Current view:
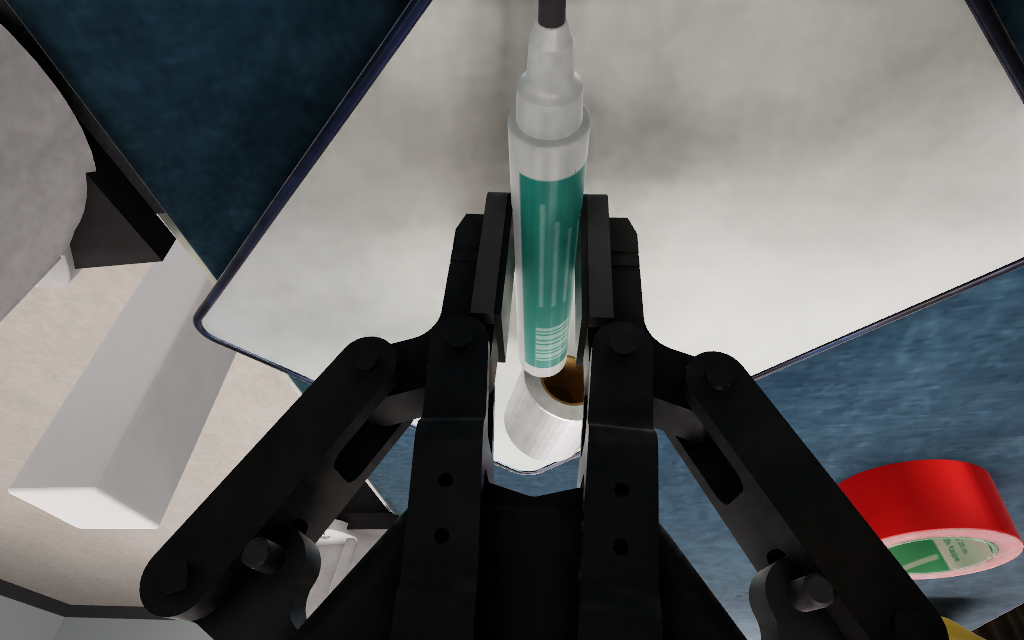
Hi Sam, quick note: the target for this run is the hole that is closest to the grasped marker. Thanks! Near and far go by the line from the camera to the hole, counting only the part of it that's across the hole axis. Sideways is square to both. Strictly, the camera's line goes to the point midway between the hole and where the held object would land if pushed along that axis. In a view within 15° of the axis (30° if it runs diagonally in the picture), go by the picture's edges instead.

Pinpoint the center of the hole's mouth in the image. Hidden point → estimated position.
[568, 379]

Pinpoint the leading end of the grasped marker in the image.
[542, 356]

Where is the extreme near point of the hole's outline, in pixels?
[559, 399]

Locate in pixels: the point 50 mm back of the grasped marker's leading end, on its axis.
[545, 274]

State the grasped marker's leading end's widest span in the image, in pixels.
48 px

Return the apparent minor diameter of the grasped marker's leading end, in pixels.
43 px

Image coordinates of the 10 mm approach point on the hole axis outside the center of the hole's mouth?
[577, 364]

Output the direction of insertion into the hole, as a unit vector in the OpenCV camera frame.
[-0.22, 0.61, 0.76]

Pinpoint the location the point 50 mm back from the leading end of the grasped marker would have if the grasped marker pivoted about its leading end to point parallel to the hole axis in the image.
[587, 258]

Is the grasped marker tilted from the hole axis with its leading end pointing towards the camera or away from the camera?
Away

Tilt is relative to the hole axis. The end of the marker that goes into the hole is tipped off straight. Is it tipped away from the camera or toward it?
away

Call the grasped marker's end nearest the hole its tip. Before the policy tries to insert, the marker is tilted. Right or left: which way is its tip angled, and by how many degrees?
Right, 9.8 degrees

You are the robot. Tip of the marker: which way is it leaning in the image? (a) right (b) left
a

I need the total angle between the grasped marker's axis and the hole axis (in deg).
16.5°
